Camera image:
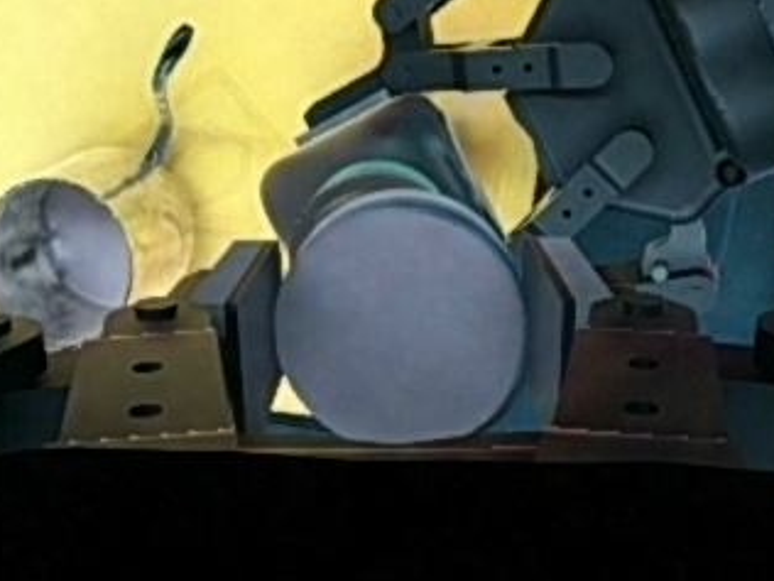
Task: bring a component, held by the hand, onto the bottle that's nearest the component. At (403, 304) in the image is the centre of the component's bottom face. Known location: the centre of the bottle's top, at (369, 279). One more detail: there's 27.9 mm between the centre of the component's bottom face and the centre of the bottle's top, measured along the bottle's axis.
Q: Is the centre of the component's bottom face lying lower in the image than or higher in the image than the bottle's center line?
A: higher
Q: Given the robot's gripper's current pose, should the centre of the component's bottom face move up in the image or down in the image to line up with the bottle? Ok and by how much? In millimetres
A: down, 2 mm
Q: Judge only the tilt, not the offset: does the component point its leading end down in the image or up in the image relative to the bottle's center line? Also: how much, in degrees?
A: down, 2°
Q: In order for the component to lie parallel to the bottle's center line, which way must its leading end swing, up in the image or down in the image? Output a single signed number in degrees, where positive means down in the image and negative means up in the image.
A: -2
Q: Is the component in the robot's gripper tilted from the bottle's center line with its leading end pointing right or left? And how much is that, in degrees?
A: left, 1°
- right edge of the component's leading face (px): (519, 304)
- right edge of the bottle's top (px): (449, 279)
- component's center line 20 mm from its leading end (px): (401, 332)
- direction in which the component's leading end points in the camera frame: [0.00, -0.18, 0.98]
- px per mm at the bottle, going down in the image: 4.9
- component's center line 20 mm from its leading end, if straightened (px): (400, 336)
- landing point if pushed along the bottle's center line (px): (406, 270)
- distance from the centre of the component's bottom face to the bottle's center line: 8 mm
